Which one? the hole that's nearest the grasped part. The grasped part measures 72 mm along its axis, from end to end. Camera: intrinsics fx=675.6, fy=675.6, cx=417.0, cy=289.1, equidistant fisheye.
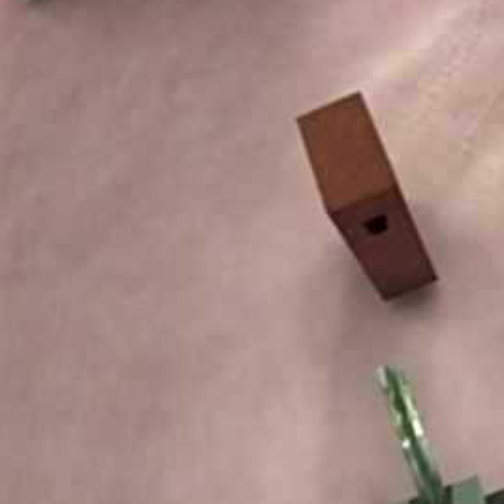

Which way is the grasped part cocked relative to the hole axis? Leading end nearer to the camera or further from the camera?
nearer
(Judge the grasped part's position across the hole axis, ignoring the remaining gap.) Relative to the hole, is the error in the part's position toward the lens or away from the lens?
Away from the lens
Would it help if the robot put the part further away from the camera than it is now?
No
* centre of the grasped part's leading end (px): (388, 365)
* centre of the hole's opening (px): (377, 225)
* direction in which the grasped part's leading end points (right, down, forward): [-0.33, -0.87, 0.35]
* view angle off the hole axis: 58 degrees
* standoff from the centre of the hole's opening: 32 mm
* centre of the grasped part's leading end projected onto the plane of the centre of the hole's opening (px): (346, 242)
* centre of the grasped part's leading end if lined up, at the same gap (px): (422, 348)
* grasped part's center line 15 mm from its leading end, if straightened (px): (411, 431)
